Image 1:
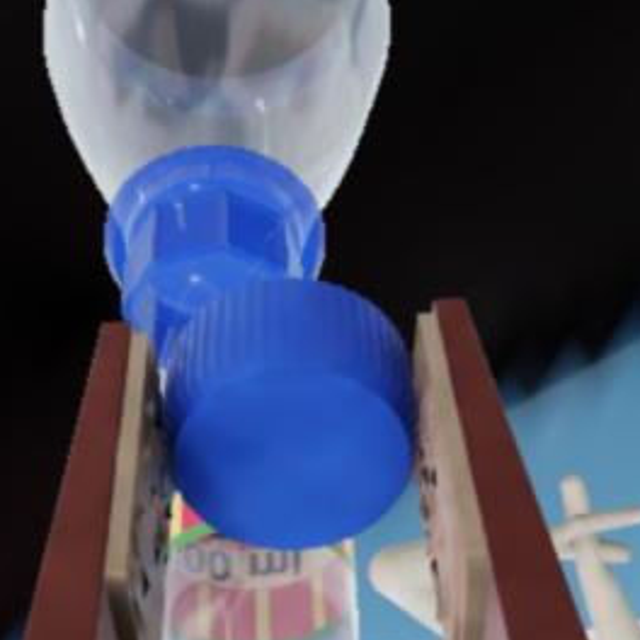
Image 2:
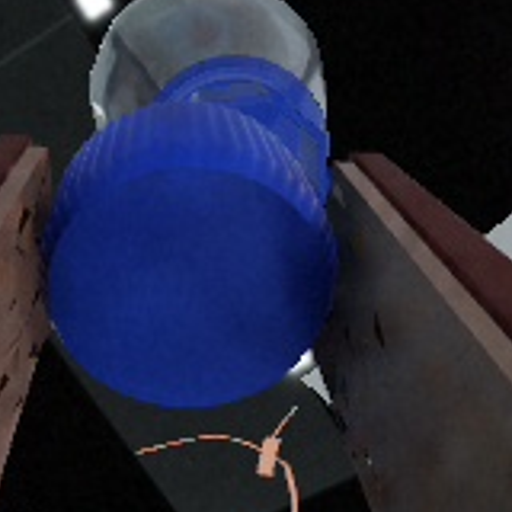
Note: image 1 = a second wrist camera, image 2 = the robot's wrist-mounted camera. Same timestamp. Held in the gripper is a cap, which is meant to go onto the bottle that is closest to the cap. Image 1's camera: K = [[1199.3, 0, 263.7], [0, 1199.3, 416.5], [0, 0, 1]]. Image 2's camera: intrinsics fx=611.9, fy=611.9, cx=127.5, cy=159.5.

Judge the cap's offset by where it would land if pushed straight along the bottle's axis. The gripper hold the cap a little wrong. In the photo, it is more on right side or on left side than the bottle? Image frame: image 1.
Right side
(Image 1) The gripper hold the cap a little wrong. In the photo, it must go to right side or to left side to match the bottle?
Left side
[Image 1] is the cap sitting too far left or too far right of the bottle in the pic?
too far right
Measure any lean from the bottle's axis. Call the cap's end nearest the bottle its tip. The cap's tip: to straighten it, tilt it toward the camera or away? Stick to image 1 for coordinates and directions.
Toward, by 7°.
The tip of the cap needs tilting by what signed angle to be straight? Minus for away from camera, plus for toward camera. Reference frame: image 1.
+7°
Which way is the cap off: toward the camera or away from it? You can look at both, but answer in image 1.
Toward the camera, 2.1 mm.
